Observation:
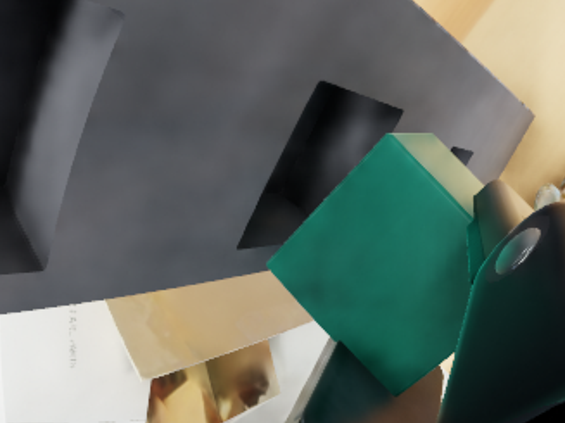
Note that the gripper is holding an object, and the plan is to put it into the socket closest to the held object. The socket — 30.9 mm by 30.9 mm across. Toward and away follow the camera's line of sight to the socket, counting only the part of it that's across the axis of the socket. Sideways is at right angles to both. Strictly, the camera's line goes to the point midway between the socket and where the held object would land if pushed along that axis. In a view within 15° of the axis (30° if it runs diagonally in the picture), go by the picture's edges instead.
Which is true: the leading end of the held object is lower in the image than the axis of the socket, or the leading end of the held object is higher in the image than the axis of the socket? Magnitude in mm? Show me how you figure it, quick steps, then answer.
Leading end at x=355, y=191, socket at x=327, y=173
Gap along the axis ≈ 6.6 mm
Pushed straight in, it lands at x=328, y=171
Its miss has a component of 1.4 px toward the top of the picture
Scale that way ≈ 5.57 px/mm
Offset = 1.4 / 5.57 = 0.3 mm
=> Higher, 0.3 mm
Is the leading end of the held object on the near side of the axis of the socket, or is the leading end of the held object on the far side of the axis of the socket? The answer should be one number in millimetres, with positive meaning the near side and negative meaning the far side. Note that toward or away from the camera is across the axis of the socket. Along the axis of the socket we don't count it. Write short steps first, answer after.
Leading end at x=355, y=191, socket at x=327, y=173
Gap along the axis ≈ 6.6 mm
Pushed straight in, it lands at x=328, y=171
Its miss has a component of 0.4 px to the near side
Scale that way ≈ 2.67 px/mm
Offset = 0.4 / 2.67 = 0.1 mm
=> +0.1
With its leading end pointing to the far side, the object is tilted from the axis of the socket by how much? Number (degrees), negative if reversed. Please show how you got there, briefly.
If it were straight, the object would be seen about 65° from end-on
It's seen about 80° from end-on
Its tail end leans 80 - 65 = 15° to the far side, so its leading end points to the near side
=> -15
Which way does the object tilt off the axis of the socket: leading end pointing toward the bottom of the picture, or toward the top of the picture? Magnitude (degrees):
Up, 11°
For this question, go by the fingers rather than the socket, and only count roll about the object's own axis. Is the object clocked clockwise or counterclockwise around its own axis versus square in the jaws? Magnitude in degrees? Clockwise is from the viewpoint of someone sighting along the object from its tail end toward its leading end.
Clockwise, 1°
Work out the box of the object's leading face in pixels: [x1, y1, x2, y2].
[263, 130, 431, 265]
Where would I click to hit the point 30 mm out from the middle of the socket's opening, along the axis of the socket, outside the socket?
x=464, y=271
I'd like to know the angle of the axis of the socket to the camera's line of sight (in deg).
61°
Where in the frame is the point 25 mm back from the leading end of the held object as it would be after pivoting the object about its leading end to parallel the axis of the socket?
x=473, y=275
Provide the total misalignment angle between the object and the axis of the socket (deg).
18°
